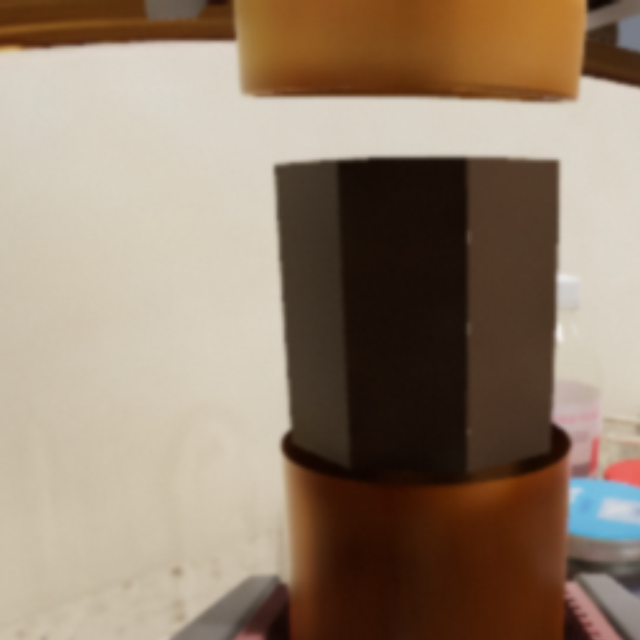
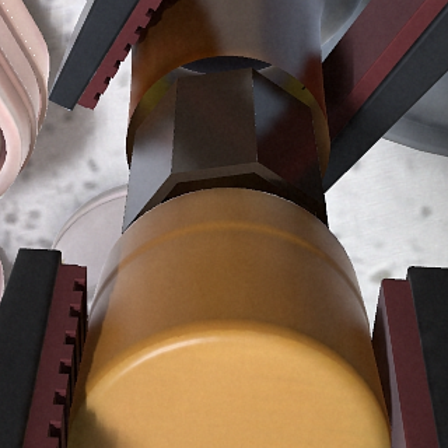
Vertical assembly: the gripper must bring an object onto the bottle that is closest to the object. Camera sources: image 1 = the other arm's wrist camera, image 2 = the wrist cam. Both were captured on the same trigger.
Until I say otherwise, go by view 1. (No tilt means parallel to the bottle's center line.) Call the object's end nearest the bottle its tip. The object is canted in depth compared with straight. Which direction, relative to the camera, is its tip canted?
Away from the camera
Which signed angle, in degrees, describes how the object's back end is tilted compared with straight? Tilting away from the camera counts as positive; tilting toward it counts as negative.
-4°
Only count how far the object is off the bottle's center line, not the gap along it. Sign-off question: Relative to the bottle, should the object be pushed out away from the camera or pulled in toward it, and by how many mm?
In toward the camera, 2.3 mm
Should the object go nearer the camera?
Yes
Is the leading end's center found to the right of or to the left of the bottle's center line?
Left
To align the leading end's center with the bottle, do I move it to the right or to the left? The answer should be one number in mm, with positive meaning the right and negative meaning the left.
1.0
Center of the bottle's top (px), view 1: (421,157)
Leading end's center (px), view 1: (409,93)
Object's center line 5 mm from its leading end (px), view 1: (410,46)
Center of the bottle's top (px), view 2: (229,257)
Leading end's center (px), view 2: (227,304)
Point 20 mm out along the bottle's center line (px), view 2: (230,353)
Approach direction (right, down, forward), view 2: [-0.01, -0.47, 0.88]
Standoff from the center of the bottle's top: 6.9 mm
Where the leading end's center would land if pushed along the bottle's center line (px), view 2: (227,273)
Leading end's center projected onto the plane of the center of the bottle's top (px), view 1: (410,158)
